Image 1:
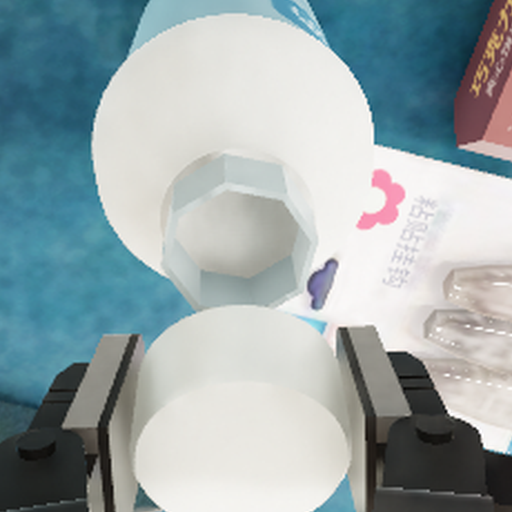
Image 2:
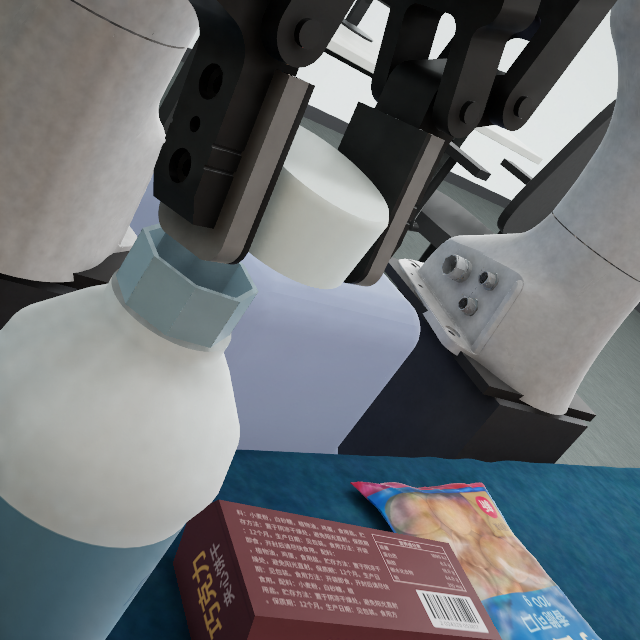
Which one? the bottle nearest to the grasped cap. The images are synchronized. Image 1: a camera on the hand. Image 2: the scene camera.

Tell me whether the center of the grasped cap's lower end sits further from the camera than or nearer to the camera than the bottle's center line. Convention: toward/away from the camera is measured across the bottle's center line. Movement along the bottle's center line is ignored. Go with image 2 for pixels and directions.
Nearer

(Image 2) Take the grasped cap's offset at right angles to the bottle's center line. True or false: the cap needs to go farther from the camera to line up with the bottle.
True

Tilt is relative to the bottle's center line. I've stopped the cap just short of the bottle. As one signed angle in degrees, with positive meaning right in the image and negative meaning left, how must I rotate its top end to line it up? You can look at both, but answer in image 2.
-3°

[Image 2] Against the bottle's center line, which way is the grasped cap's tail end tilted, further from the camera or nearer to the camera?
Nearer

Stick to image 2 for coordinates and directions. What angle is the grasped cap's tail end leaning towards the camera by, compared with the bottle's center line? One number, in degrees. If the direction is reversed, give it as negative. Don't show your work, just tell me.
4

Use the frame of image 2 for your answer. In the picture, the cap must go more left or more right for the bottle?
More left

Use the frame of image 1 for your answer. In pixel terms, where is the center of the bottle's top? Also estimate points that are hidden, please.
(239, 254)

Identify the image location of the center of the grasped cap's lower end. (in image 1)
(239, 385)

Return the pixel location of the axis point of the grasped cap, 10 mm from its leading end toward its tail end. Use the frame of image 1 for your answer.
(241, 427)

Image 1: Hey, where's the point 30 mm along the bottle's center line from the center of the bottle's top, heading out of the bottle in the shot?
(244, 347)

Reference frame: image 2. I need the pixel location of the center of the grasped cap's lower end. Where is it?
(276, 230)

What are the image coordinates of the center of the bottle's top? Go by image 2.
(201, 260)

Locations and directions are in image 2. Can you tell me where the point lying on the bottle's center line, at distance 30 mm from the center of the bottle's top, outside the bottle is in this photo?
(267, 153)

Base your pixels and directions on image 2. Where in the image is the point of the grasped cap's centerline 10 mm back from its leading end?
(303, 194)

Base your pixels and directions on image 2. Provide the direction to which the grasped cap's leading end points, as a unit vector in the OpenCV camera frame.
[-0.58, 0.70, 0.42]

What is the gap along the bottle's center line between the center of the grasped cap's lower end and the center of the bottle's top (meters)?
0.0198

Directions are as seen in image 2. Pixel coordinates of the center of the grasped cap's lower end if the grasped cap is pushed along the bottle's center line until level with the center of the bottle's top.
(230, 301)

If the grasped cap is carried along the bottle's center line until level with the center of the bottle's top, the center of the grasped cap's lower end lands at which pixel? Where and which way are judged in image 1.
(237, 323)

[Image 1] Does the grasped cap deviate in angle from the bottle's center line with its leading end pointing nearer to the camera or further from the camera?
Nearer

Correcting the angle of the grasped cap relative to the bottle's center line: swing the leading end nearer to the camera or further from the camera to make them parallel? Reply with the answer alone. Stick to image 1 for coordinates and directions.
Further
